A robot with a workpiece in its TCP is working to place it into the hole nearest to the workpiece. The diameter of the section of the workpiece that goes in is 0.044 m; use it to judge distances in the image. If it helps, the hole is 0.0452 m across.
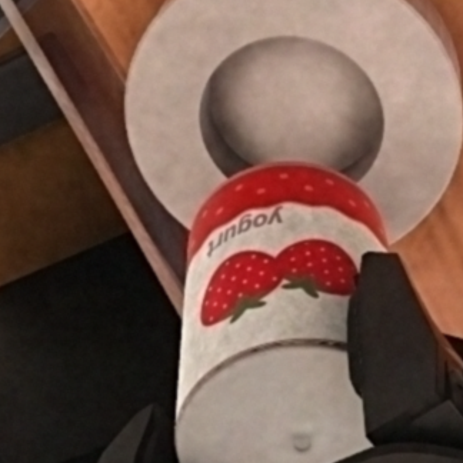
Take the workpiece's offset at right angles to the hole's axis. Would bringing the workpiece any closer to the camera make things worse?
No
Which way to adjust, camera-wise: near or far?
Near.
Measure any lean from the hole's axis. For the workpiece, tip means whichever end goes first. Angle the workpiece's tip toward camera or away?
away
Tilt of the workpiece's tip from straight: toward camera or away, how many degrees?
Toward, 2°
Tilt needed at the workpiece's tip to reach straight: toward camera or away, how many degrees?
Away, 2°
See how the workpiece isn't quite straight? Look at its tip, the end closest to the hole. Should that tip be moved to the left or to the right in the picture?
Right
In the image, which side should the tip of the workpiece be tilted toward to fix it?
Right
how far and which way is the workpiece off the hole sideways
6 mm right
